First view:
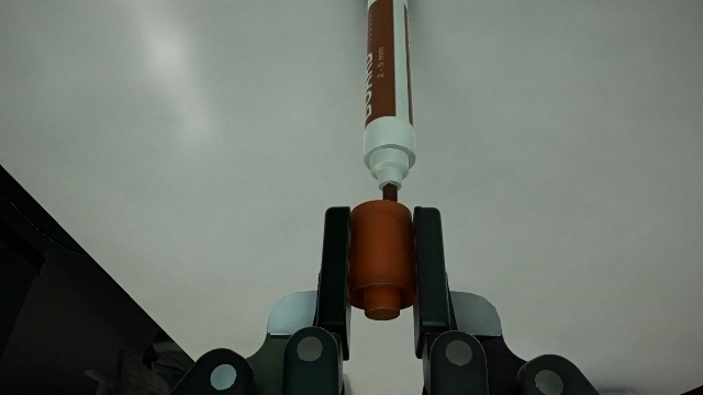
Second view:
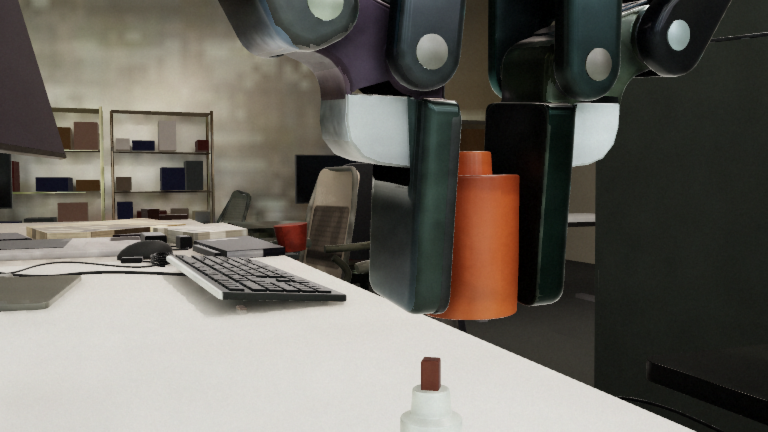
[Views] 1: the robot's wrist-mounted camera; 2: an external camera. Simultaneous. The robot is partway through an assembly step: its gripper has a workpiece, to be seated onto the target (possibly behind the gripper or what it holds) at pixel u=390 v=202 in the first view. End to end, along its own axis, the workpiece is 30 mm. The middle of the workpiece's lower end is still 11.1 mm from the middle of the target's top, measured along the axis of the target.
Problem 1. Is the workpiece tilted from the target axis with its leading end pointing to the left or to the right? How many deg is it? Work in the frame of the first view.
Left, 1°
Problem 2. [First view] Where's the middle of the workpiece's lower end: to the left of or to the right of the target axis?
Left
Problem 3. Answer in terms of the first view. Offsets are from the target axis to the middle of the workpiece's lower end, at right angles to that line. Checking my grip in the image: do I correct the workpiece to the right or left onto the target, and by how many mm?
Right, 3.0 mm
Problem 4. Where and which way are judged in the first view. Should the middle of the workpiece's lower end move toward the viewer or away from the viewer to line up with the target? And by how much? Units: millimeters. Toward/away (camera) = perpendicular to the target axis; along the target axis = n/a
Away, 9.9 mm
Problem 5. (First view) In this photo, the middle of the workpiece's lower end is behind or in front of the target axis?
In front
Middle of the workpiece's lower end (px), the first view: (380, 215)
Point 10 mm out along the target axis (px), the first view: (390, 229)
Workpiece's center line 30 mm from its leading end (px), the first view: (382, 314)
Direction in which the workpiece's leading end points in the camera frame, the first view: [0.02, -0.84, 0.55]
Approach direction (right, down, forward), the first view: [0.03, -0.84, 0.55]
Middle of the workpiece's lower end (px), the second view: (468, 311)
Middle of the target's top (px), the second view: (430, 358)
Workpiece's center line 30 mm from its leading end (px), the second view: (466, 153)
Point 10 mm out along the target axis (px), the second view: (430, 309)
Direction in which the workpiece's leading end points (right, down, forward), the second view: [0.02, 1.00, 0.05]
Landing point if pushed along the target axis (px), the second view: (468, 368)
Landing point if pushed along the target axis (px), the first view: (380, 184)
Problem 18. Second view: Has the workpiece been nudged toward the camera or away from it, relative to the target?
Toward it
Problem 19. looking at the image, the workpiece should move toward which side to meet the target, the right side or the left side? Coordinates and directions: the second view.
the left side
